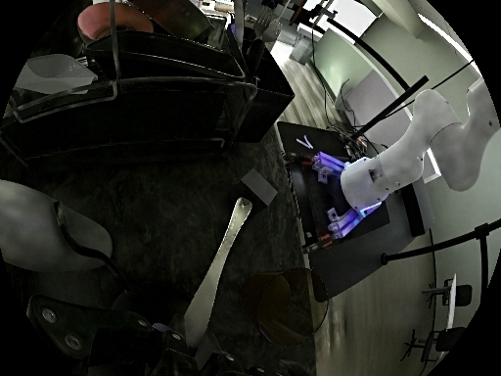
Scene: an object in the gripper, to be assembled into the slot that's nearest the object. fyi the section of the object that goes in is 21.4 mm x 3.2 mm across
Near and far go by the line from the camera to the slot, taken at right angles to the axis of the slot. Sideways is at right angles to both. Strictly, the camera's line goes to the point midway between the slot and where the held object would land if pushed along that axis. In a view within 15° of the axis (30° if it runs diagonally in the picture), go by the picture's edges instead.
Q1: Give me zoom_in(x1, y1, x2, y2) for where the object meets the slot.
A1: zoom_in(180, 180, 280, 280)
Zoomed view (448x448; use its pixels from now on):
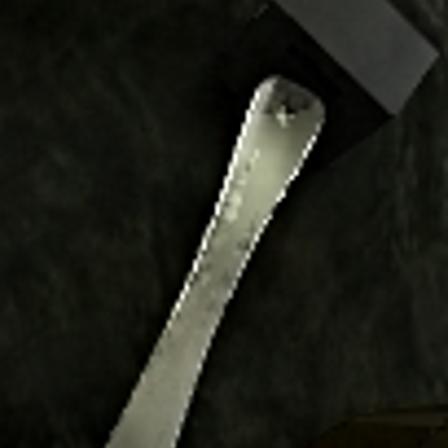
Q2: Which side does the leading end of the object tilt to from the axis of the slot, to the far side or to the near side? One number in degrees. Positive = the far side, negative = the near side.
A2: 12
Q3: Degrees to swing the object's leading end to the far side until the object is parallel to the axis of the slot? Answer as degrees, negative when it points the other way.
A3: -12
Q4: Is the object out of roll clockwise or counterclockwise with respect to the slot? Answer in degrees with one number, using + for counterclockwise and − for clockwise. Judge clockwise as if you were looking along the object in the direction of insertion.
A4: 11
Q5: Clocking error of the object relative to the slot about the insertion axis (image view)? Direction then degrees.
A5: CCW 11 deg
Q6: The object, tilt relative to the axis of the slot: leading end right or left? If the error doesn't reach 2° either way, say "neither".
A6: Left
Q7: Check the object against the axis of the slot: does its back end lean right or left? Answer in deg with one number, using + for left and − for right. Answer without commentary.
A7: -11
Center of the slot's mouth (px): (314, 71)
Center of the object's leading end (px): (297, 87)
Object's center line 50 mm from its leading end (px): (249, 197)
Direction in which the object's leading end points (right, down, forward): [0.22, -0.50, 0.84]
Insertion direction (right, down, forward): [0.47, -0.51, 0.72]
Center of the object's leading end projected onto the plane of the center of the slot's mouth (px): (317, 64)
